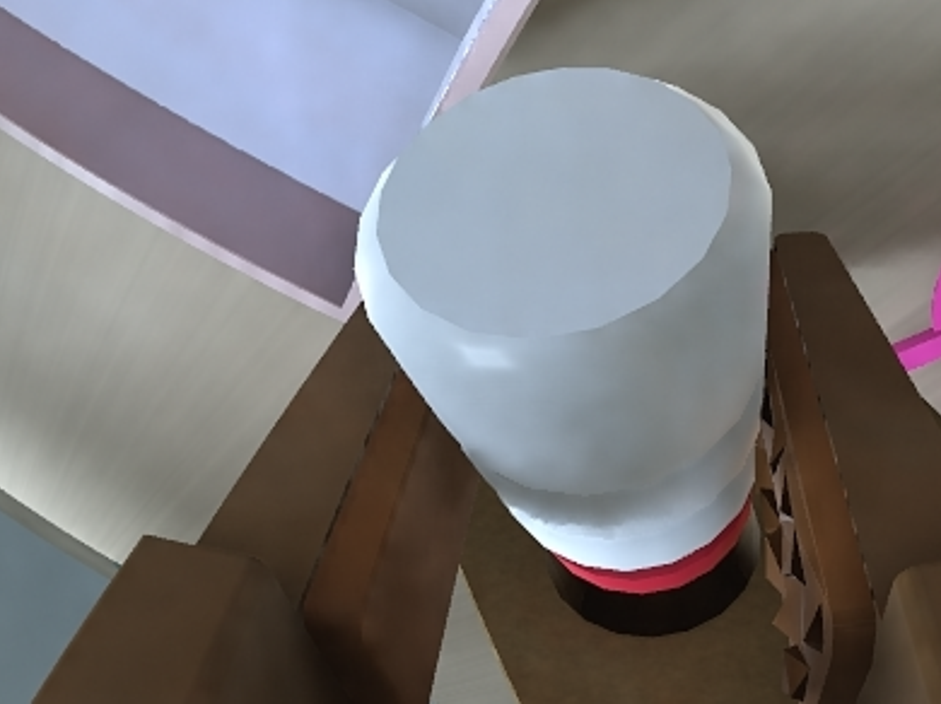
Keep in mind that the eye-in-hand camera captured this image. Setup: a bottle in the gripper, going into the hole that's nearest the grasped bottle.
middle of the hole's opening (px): (651, 539)
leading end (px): (642, 491)
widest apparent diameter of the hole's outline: 217 px
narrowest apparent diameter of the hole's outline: 181 px
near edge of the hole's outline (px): (672, 635)
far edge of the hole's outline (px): (633, 456)
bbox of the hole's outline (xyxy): [544, 454, 759, 636]
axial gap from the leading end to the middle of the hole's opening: 15.8 mm
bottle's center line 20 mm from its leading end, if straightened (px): (614, 357)
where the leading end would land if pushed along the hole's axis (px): (657, 562)
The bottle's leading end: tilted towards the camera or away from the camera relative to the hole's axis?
away
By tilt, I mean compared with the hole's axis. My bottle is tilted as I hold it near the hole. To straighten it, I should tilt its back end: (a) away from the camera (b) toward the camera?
a
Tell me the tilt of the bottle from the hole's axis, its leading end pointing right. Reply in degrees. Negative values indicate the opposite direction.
2
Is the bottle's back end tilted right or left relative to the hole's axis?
left
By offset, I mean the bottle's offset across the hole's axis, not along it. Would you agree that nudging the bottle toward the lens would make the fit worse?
Yes
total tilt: 12°
